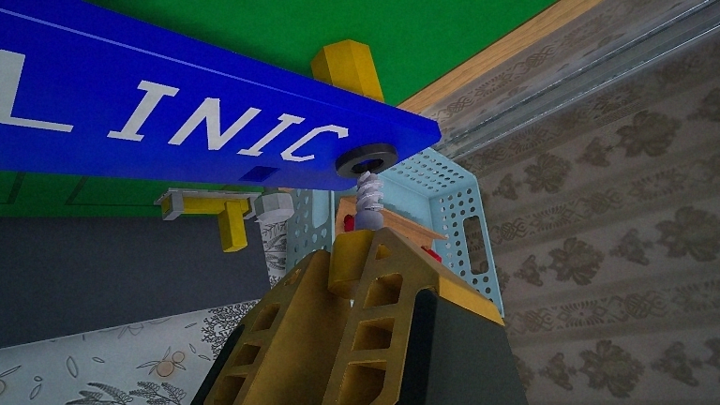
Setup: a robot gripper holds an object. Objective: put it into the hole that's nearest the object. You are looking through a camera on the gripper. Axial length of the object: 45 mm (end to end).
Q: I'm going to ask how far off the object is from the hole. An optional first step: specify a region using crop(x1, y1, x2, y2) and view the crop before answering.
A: crop(320, 100, 470, 250)
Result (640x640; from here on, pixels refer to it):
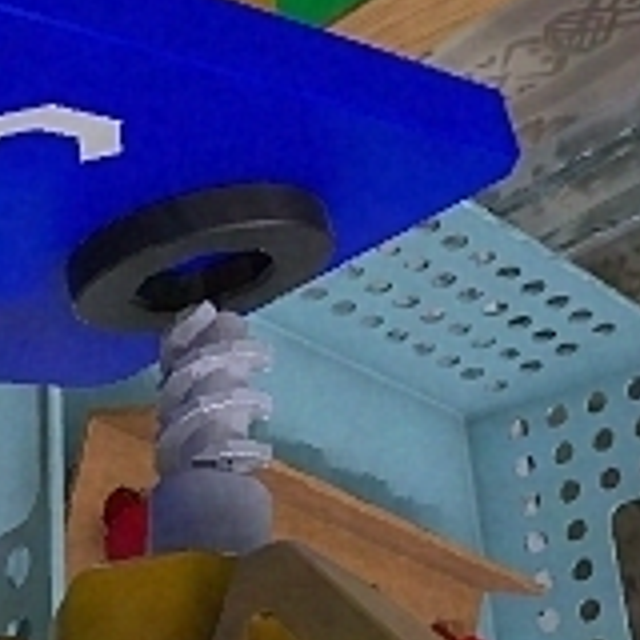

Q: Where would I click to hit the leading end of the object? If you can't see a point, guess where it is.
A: (217, 326)

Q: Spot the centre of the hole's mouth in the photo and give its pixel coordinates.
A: (205, 282)

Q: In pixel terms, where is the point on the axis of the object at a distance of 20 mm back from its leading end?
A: (210, 524)

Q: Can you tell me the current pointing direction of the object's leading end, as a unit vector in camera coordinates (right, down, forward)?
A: [0.04, -0.87, 0.50]

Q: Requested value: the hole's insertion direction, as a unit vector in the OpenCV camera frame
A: [-0.23, -0.94, 0.25]

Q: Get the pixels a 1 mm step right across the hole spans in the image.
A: 11.3

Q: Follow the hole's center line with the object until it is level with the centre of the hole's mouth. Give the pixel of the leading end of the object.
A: (208, 293)

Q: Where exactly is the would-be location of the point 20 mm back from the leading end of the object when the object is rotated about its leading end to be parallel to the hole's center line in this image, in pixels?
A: (272, 538)

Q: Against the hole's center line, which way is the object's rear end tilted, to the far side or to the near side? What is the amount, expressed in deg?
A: 17.4 deg to the near side

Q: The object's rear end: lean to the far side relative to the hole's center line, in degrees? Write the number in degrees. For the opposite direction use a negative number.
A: -17.4

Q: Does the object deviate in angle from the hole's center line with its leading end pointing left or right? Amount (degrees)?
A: 13.8 deg right

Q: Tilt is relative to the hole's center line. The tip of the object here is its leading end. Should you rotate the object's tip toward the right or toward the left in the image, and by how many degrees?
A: Toward the left, 13.8°

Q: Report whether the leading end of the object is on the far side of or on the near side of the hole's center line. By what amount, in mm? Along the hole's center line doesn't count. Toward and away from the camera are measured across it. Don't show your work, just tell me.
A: 3.0 mm to the far side

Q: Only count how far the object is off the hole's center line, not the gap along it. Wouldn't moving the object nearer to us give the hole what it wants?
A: Yes

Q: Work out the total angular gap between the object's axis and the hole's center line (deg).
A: 22.1
